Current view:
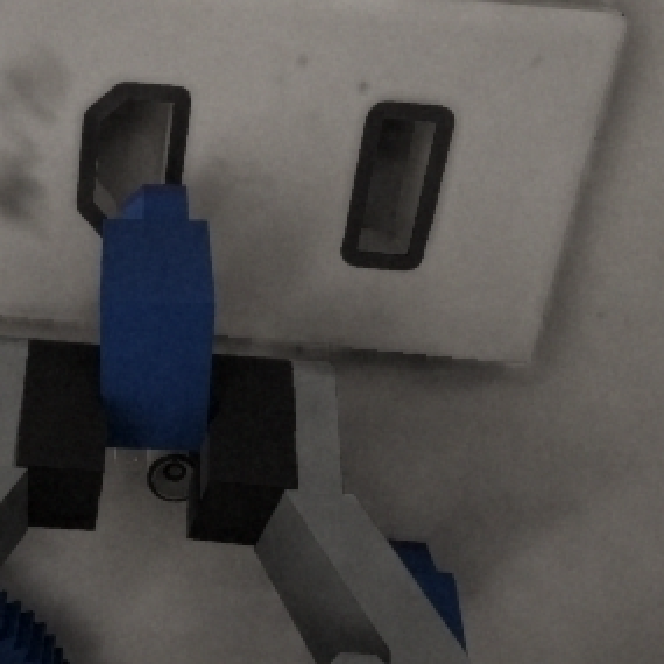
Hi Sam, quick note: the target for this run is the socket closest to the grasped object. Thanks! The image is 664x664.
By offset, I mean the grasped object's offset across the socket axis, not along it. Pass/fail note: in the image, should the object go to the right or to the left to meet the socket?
To the left
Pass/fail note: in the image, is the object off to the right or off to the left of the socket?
Off to the right
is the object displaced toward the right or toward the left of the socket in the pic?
toward the right
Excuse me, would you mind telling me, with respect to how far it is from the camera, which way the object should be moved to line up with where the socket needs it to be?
Nearer the camera
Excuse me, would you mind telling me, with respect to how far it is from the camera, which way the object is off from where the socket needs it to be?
Too far from the camera
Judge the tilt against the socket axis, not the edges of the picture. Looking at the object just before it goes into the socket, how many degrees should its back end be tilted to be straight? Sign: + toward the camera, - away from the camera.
+13.1°
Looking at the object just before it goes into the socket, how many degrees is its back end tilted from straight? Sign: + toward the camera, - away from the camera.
-13.1°
